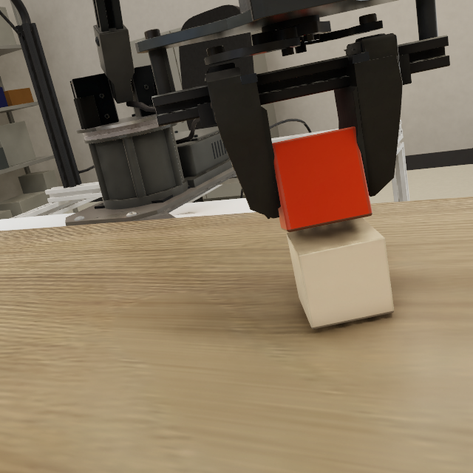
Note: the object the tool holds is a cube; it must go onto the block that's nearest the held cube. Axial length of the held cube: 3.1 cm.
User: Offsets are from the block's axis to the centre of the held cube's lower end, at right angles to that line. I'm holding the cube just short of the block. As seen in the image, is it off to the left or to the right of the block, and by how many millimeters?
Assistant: To the left, 2.2 mm
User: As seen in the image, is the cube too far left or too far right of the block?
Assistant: Too far left
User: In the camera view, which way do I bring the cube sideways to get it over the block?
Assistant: To the right
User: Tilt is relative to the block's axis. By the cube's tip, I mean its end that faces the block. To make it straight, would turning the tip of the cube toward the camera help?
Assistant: No
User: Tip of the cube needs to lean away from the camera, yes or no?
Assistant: Yes
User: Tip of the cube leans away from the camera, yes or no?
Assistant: No
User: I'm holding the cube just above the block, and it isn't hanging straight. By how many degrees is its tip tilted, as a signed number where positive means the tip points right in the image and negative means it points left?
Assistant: 2°
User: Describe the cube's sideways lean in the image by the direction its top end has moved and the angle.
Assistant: Left, 2°
